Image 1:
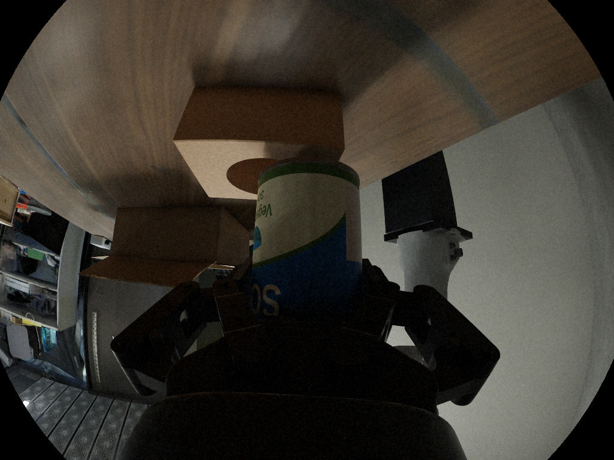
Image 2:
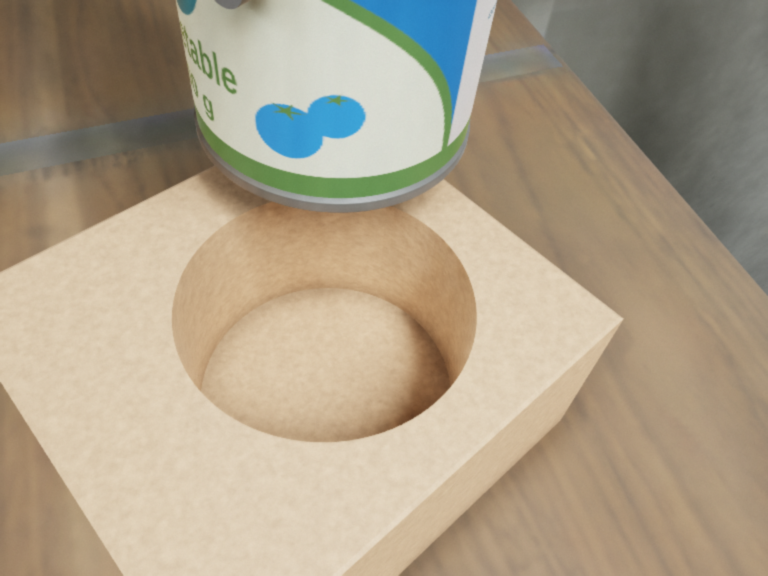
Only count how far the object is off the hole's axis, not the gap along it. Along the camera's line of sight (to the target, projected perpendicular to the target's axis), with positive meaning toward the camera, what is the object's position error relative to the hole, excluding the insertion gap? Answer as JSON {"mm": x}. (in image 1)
{"mm": 32.8}
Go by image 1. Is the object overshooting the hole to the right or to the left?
right
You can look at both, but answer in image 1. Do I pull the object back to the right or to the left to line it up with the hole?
left
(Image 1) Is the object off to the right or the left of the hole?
It's off to the right.
